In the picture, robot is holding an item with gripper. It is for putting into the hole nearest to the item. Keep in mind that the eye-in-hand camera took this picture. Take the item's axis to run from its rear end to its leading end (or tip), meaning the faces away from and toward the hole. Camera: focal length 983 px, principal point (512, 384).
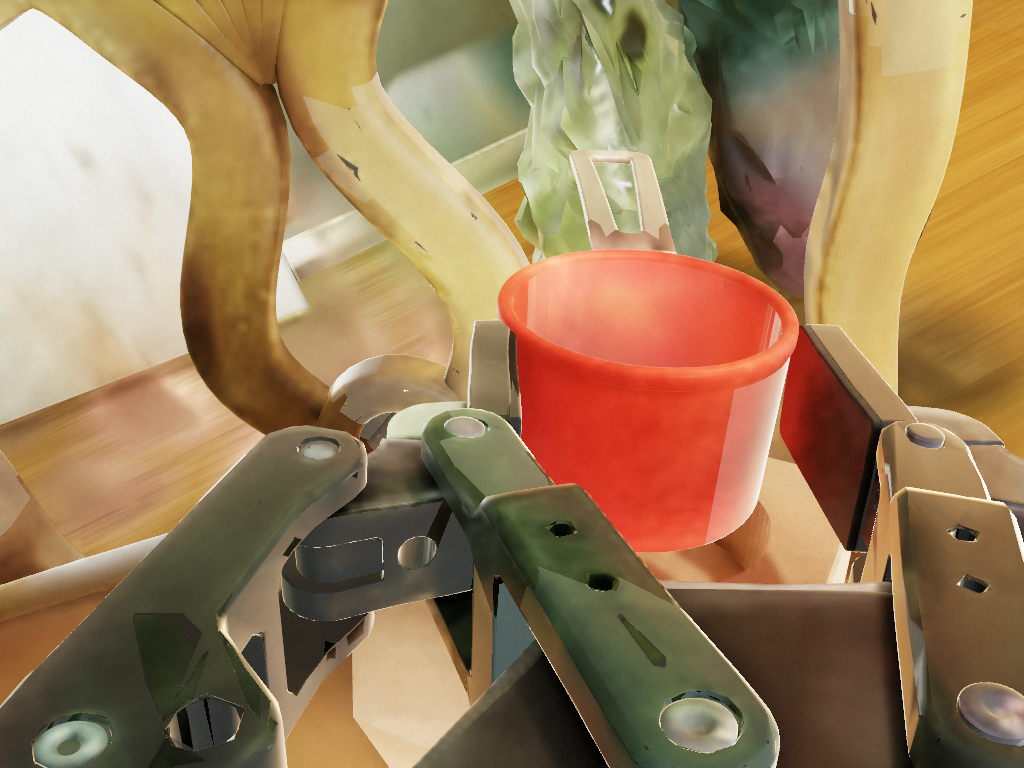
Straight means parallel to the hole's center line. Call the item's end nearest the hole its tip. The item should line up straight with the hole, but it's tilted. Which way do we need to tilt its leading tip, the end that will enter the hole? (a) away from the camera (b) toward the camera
b
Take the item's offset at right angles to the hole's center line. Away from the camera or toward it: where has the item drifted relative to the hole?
Away from it
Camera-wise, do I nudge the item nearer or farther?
nearer
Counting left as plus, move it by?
-2.4 mm
